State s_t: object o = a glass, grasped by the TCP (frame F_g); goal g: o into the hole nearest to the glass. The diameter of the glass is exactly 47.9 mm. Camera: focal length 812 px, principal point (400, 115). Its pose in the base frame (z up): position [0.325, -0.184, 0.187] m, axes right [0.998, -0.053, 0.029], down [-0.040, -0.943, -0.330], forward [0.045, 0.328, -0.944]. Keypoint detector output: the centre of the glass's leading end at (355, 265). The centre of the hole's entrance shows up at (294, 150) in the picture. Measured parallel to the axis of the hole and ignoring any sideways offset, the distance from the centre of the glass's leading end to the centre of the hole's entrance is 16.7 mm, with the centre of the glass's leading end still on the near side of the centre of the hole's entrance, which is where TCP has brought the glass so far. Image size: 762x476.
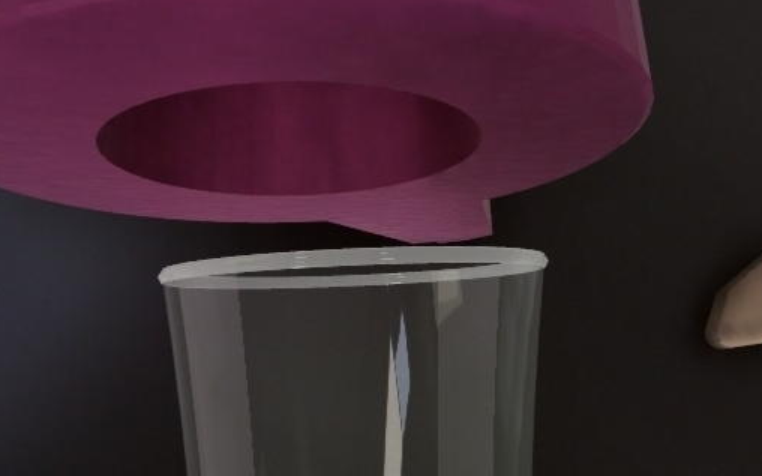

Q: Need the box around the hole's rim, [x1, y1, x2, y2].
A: [95, 81, 481, 195]
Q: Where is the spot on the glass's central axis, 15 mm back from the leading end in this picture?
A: (359, 389)
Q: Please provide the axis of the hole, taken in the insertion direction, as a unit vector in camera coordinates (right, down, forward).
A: [-0.05, -0.94, 0.33]
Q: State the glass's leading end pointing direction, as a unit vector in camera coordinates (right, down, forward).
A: [-0.05, -0.97, 0.24]
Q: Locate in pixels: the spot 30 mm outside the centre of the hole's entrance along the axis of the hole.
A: (297, 379)
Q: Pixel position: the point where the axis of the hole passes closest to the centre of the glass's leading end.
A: (296, 273)
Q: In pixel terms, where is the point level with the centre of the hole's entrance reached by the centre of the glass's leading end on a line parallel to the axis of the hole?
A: (351, 138)
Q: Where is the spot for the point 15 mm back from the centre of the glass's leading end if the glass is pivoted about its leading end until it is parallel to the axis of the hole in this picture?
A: (360, 390)
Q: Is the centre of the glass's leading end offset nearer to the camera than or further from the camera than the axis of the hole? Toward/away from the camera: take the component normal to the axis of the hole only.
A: nearer
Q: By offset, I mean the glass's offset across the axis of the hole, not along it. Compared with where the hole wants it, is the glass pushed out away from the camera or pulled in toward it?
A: Pulled in
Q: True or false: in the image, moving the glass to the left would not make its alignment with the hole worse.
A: True
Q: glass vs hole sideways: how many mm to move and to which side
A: 8 mm, left
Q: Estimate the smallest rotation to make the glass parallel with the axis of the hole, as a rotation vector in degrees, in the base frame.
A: [-5, 0, 0]
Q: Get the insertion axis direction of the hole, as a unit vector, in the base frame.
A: [0.00, 1.00, 0.00]
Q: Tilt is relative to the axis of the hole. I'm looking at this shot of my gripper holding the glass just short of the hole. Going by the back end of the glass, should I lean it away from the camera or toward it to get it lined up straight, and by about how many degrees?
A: Toward the camera, 5°
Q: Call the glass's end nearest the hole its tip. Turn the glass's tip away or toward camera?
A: away
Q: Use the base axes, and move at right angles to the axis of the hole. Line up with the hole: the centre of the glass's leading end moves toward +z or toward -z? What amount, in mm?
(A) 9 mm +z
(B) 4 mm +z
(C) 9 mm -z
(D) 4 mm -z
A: D
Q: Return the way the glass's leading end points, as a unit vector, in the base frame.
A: [0.00, 1.00, 0.09]
